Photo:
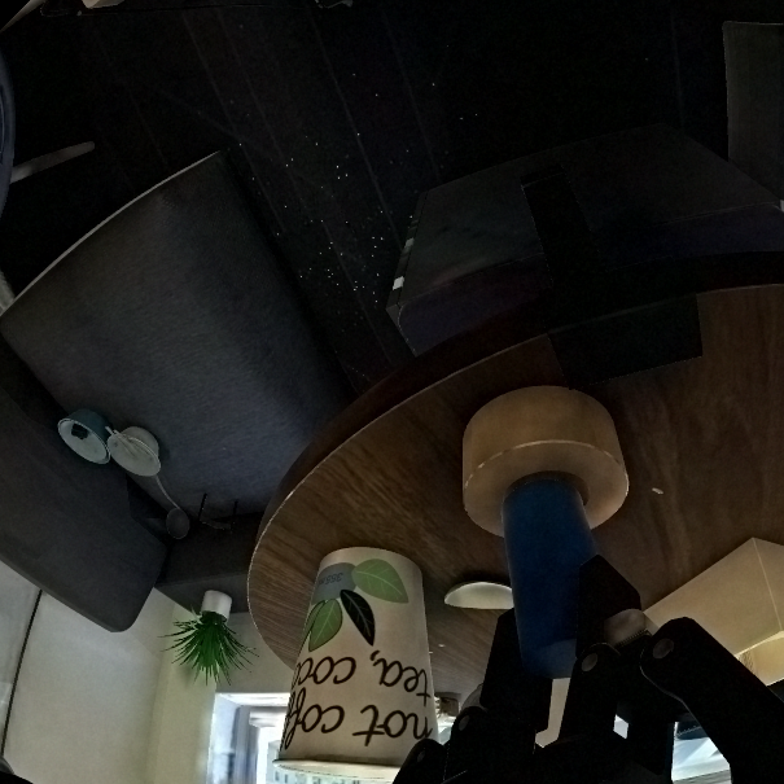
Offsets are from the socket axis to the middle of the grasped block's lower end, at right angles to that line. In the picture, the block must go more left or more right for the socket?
More right

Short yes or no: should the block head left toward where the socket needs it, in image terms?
No

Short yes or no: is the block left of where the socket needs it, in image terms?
Yes

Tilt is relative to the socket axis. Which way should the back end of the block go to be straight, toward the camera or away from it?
Away from the camera, by 6°.

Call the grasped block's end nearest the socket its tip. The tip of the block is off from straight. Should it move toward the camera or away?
toward

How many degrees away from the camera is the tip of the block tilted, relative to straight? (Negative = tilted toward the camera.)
6°

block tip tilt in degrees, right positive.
-4

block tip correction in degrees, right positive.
4
